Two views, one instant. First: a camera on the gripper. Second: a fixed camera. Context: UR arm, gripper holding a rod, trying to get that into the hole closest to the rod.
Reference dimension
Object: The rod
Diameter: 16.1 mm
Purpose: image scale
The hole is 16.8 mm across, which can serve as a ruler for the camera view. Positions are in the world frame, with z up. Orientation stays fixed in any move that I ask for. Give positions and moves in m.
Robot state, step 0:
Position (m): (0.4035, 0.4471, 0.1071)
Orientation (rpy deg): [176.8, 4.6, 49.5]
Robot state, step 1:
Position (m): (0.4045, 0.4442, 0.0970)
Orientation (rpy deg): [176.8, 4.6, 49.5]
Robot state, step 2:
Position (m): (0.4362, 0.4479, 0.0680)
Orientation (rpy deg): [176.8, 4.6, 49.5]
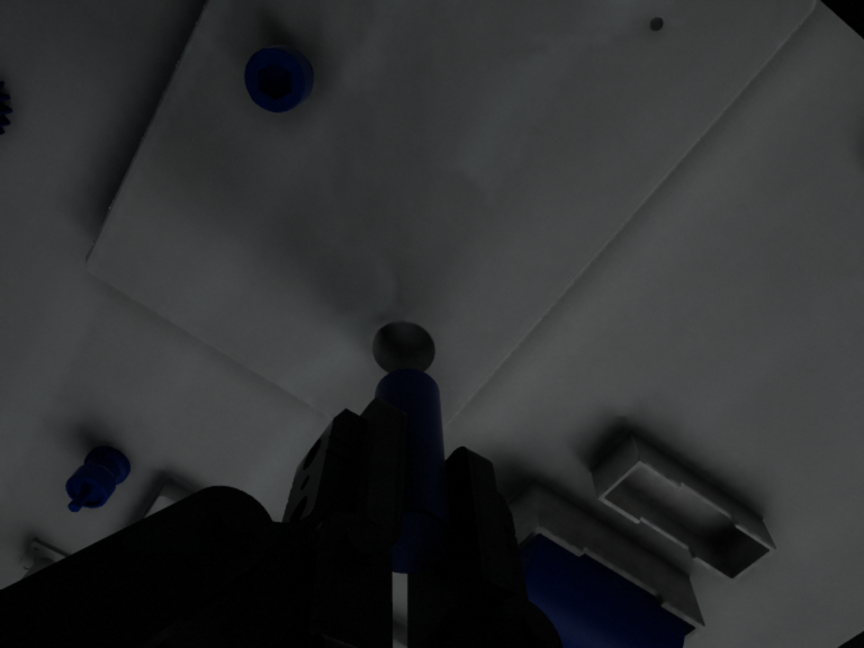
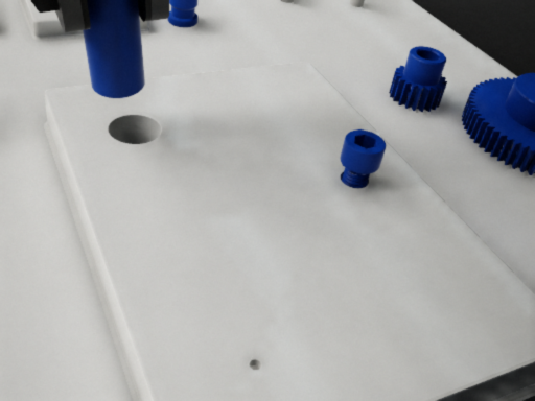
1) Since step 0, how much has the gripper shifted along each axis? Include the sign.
(0.0327, 0.0008, -0.0391)
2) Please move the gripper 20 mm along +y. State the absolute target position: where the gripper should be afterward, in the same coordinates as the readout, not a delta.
(0.4362, 0.4679, 0.0680)
